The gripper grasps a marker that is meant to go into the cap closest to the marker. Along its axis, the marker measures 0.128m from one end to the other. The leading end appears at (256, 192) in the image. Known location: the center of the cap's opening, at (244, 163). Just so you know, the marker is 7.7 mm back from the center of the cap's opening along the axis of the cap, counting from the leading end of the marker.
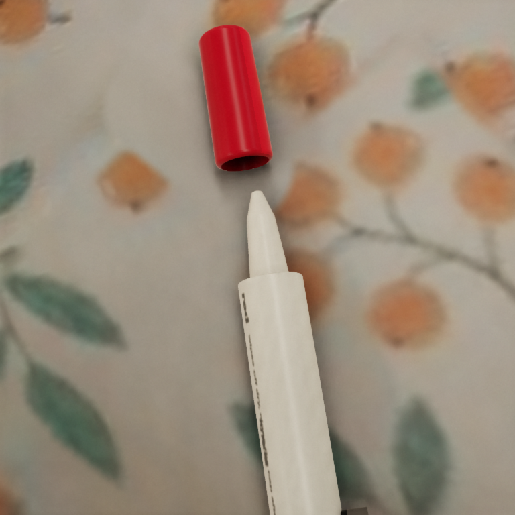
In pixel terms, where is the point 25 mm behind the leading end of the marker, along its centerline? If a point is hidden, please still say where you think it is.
(269, 276)
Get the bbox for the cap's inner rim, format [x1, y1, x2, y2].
[220, 155, 269, 171]
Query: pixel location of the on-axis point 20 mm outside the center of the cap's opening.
(256, 233)
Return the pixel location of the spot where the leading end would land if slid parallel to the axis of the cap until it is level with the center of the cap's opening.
(252, 166)
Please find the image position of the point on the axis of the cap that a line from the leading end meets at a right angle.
(249, 190)
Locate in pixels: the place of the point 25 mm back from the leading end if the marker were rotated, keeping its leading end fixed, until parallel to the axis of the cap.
(271, 278)
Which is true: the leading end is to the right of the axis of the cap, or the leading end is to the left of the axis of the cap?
Right
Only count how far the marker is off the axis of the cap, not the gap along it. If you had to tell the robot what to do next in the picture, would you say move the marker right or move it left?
I'd say move it left.
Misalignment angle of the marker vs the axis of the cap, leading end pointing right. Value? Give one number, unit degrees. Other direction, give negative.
0.8
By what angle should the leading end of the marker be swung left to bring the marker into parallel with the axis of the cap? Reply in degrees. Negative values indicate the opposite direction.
0.8
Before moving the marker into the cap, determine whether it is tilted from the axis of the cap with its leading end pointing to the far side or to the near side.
Far side
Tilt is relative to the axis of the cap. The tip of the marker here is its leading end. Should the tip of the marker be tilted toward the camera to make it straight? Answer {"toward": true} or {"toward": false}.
{"toward": true}
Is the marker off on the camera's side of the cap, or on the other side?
the other side
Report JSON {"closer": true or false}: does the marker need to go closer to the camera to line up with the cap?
{"closer": true}
